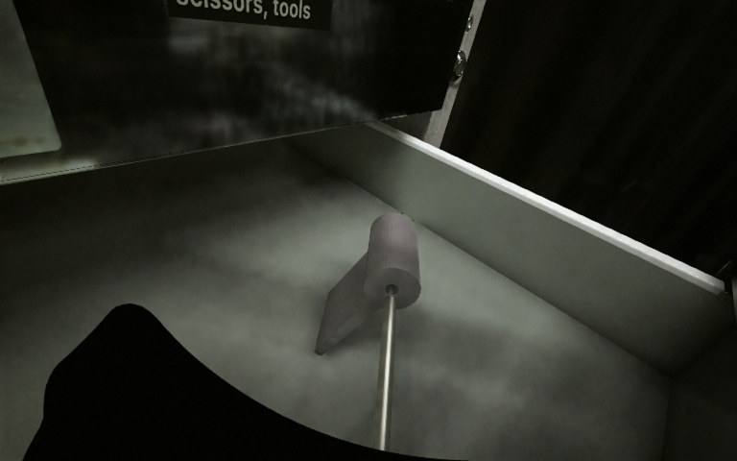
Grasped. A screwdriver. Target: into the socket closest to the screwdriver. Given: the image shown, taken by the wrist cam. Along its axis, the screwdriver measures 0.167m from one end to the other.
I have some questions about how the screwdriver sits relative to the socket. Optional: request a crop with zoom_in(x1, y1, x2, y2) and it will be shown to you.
zoom_in(350, 260, 450, 360)
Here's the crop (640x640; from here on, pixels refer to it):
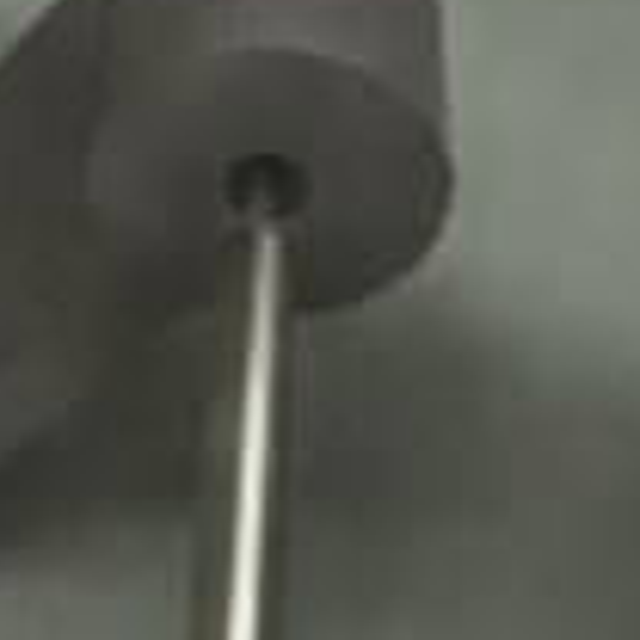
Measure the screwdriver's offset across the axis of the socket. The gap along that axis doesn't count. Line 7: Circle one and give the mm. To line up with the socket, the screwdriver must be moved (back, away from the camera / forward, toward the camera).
Forward, toward the camera, 2.0 mm
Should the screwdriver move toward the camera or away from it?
toward
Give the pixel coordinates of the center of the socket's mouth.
(266, 188)
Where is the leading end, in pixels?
(260, 246)
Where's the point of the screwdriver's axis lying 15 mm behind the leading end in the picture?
(248, 448)
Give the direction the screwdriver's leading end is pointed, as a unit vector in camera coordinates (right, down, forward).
[0.10, -0.57, 0.82]
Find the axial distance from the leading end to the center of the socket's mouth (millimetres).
2.8
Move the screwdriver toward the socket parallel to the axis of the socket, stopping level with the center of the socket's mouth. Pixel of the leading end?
(261, 212)
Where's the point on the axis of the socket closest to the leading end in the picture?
(265, 222)
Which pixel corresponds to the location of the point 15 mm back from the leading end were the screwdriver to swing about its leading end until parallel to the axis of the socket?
(253, 446)
